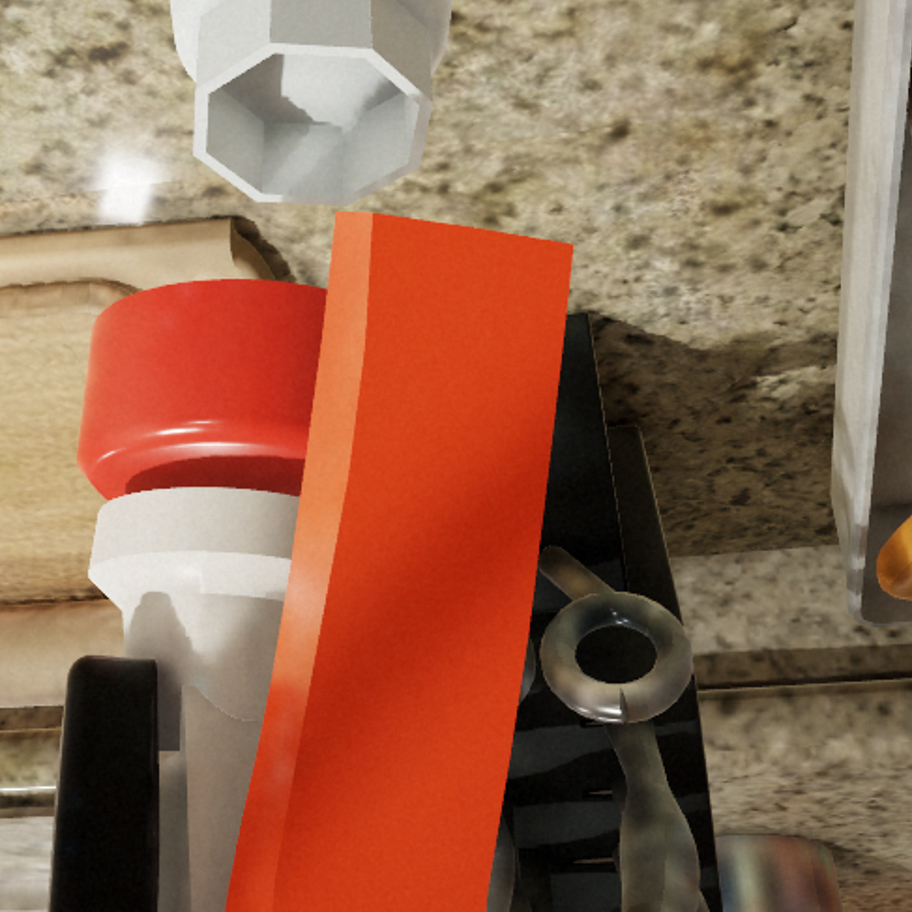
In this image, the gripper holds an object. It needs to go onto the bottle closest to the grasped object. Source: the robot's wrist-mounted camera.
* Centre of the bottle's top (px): [311, 129]
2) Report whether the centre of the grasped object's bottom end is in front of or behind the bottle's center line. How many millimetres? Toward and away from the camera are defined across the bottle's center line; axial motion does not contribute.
3.0 mm behind
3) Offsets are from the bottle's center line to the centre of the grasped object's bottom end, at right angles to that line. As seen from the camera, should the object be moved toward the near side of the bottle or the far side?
near
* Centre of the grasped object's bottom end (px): [256, 348]
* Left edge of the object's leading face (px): [92, 340]
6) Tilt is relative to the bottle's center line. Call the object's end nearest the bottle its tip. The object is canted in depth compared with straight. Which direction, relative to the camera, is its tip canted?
Toward the camera
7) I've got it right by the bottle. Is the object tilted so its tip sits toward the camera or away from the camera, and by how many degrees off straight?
Tip toward the camera, 12°
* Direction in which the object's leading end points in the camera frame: [0.05, -0.88, 0.47]
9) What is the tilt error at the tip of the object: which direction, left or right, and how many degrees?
Right, 2°
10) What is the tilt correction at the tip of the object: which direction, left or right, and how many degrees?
Left, 2°
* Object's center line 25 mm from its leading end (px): [241, 600]
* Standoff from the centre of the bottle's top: 27.1 mm
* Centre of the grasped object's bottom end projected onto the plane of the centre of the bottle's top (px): [261, 146]
